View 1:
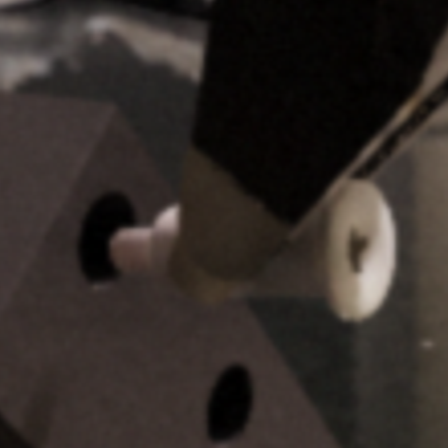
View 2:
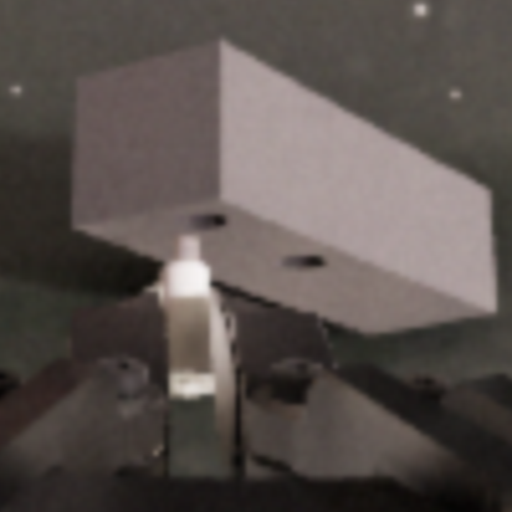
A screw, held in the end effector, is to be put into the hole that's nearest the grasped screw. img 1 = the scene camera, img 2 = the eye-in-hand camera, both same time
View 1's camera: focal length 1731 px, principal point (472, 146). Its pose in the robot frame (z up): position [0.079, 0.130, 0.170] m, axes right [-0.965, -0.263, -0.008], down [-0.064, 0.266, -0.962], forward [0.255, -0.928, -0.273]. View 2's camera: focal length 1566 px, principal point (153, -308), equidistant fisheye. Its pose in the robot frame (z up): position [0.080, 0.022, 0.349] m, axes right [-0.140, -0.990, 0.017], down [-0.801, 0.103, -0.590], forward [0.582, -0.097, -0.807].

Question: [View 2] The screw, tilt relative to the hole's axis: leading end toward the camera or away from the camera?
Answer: Away
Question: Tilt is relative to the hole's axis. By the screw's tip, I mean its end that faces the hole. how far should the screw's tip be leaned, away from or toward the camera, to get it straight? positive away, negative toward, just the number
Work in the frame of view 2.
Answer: -8°
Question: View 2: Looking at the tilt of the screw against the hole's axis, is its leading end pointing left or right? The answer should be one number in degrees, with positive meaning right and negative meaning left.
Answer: -1
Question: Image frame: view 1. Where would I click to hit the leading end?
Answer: (120, 250)
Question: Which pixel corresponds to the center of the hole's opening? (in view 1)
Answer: (108, 239)
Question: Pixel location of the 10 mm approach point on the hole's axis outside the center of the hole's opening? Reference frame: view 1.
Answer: (207, 255)
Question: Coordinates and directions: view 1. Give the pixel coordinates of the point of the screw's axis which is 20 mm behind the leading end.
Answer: (326, 249)
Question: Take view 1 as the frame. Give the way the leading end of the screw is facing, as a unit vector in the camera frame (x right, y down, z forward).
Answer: [-0.90, 0.03, 0.43]
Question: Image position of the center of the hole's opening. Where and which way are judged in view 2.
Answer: (199, 221)
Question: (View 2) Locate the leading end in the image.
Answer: (185, 238)
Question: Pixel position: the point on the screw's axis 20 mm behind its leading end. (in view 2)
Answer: (185, 362)
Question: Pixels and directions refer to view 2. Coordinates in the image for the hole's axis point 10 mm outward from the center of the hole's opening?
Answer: (199, 285)
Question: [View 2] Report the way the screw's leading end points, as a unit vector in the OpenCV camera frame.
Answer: [0.01, -0.72, 0.70]
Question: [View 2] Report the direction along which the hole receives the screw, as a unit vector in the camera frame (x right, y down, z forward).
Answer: [0.02, -0.81, 0.59]
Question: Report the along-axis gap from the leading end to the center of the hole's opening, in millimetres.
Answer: 2.7 mm
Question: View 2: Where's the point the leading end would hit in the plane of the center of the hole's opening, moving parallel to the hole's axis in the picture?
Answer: (185, 221)
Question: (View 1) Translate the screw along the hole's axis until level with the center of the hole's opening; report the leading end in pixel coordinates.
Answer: (93, 246)
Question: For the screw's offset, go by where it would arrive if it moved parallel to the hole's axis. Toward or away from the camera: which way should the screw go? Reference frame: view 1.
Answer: Away from the camera
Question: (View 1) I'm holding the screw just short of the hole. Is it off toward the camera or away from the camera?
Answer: It's off toward the camera.
